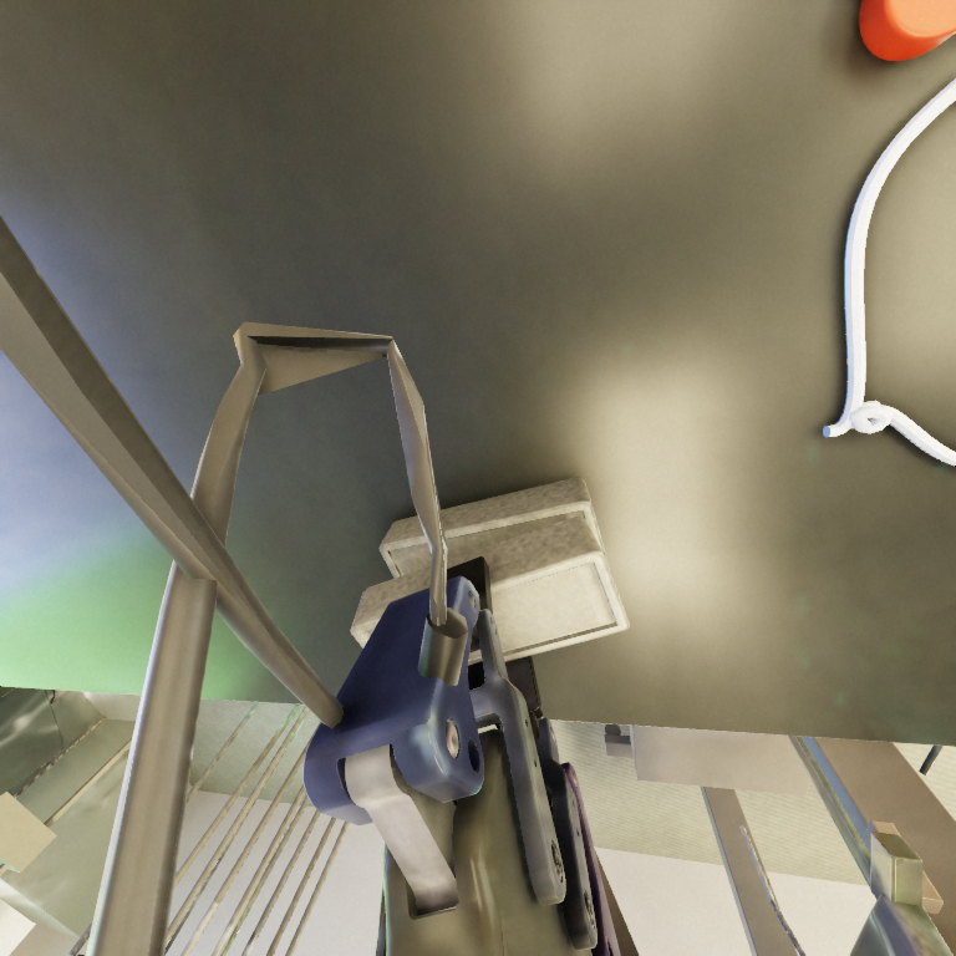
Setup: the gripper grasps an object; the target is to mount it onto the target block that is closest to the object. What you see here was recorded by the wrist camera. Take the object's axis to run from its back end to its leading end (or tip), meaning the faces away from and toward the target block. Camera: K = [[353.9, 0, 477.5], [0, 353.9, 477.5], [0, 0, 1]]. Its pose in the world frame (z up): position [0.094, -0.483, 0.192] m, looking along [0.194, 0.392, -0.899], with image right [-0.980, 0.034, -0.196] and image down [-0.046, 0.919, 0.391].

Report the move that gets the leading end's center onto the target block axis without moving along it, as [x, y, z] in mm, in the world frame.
[-0.3, -7.5, 0.0]

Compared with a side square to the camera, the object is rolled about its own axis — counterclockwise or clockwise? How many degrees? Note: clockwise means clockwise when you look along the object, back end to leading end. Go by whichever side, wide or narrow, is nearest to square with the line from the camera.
Counterclockwise, 26°

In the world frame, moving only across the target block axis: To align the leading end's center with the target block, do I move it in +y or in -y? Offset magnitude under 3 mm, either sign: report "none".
-y

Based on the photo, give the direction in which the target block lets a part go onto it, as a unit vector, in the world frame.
[0.00, 0.00, -1.00]

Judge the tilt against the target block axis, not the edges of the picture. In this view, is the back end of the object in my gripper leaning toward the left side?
No

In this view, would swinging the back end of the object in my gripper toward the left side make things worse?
No

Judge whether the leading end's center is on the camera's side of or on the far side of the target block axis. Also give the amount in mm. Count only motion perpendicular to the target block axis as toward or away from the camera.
Far side, 7.4 mm

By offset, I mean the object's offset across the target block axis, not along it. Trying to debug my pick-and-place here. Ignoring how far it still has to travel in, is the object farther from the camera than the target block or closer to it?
Farther

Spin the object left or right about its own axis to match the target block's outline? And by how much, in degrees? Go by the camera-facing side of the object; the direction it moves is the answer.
Right, 4°

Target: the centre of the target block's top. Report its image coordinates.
(487, 561)

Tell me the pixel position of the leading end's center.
(483, 585)

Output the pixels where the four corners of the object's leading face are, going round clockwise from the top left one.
(365, 586), (581, 513), (607, 583), (405, 642)

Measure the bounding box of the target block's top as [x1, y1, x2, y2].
[375, 498, 612, 608]

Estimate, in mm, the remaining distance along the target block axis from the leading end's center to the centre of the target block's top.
11.2 mm

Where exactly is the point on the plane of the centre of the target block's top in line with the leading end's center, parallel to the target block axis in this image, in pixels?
(487, 572)

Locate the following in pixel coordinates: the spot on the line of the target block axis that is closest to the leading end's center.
(483, 573)
